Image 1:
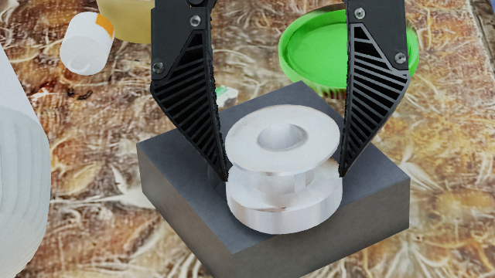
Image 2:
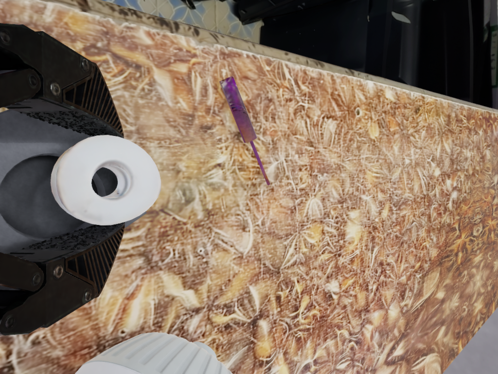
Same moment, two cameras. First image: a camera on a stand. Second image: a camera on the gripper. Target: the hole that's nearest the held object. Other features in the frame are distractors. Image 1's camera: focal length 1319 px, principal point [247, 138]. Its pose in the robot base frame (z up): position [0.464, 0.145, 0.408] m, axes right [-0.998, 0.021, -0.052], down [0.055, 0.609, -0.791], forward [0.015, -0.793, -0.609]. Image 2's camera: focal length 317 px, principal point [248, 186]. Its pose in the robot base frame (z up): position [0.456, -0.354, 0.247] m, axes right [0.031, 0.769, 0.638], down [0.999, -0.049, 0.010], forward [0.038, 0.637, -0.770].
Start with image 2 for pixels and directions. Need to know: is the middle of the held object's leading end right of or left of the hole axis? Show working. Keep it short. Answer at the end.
Leading end at [101, 182], hole at [57, 198]
Gap along the axis ≈ 4.8 mm
Pushed straight in, it lands at [99, 182]
Its miss has a component of 42.7 px right
Scale that way ≈ 1.81 px/mm
Offset = 42.7 / 1.81 = 23.6 mm
Answer: right
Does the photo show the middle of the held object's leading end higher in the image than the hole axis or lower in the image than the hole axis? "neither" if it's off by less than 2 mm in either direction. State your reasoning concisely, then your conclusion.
Leading end at [101, 182], hole at [57, 198]
Gap along the axis ≈ 4.8 mm
Pushed straight in, it lands at [99, 182]
Its miss has a component of 15.4 px up in the image
Scale that way ≈ 1.63 px/mm
Offset = 15.4 / 1.63 = 9.4 mm
Answer: higher
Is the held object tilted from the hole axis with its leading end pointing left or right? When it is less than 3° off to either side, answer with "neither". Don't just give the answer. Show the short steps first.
Leading end at [101, 182]
30 mm back along its center line: [113, 182]
If it were straight, that would be at [117, 182]
The difference has a component of 3.9 px left
At about 1.88 px/mm, that's 3.9 / 1.88 = 2.1 mm
Its tail end leans asin(2.1 / 30) = 4° that way, so its leading end points right
Answer: right
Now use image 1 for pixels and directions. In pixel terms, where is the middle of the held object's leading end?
[282, 196]
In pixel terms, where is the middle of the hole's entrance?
[261, 171]
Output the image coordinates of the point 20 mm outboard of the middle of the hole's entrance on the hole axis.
[259, 136]
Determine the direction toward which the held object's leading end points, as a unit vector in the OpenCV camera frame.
[0.05, 0.83, 0.55]
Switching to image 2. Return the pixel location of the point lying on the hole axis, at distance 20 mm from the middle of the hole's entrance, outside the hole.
[63, 199]
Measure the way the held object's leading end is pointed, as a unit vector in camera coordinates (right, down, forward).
[-0.58, -0.01, 0.81]
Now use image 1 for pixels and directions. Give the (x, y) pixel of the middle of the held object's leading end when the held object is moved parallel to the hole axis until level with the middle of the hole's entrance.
[282, 204]
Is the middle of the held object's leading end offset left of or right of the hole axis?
right
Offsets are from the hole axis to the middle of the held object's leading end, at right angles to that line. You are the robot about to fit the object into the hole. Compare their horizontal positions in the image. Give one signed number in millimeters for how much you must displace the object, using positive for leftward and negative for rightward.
+8.6 mm
